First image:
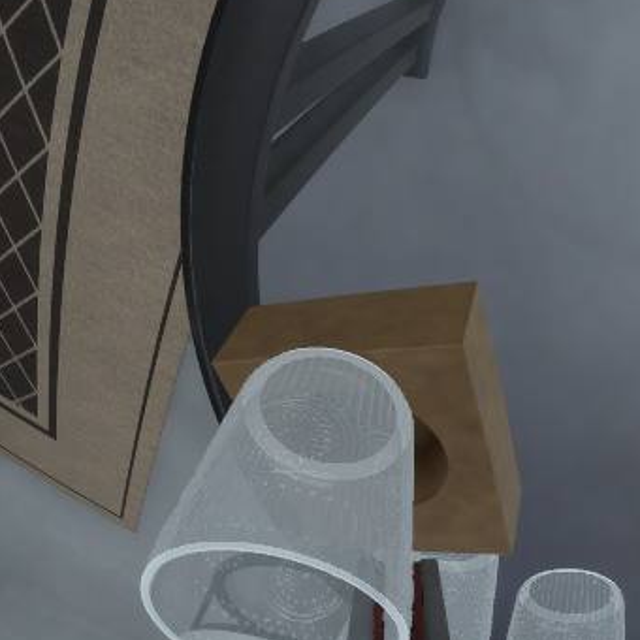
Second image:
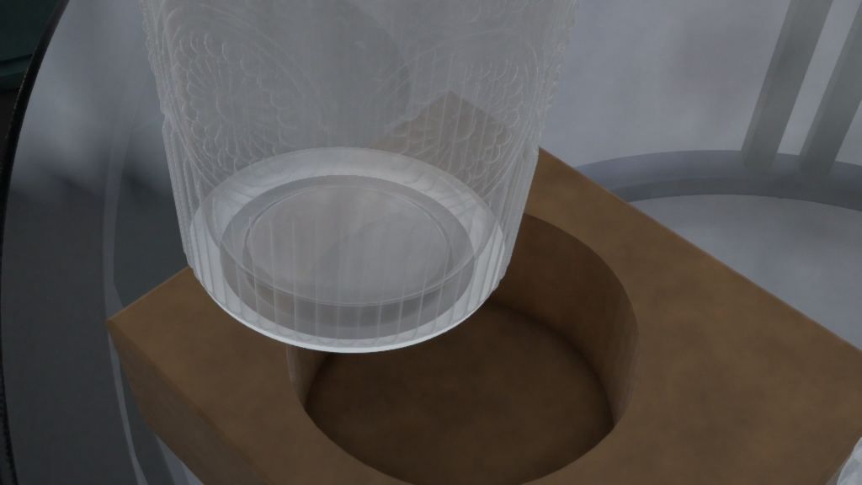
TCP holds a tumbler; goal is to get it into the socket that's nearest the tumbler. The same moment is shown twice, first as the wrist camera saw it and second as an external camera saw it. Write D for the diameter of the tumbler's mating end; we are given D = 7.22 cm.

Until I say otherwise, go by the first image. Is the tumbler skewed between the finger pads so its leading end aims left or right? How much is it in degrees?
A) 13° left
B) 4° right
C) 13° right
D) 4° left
B
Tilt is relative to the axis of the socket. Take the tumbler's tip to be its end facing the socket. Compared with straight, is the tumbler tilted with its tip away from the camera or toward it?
It's tilted with its tip away from the camera.
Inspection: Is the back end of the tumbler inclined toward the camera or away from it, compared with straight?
The back end is inclined 8° toward the camera.
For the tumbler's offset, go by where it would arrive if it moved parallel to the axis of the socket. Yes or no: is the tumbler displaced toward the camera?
Yes
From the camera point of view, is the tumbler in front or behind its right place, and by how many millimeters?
In front, 22.1 mm
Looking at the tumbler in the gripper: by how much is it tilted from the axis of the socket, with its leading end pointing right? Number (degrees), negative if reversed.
-7
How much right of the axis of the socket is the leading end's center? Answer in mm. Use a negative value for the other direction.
-20.0
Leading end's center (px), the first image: (327, 413)
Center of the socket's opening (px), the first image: (363, 455)
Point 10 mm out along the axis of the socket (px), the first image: (356, 473)
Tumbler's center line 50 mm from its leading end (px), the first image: (301, 509)
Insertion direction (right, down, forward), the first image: [0.28, -0.67, 0.69]
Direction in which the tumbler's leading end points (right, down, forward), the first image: [0.13, -0.62, 0.78]
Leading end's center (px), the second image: (348, 249)
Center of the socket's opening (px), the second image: (462, 330)
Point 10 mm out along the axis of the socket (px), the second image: (464, 299)
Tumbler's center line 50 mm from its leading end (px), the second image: (358, 39)
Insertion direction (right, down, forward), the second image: [-0.01, 0.66, 0.75]
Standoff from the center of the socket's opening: 5.0 mm
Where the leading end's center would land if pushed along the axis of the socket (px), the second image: (349, 264)
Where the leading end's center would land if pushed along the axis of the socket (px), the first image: (331, 404)
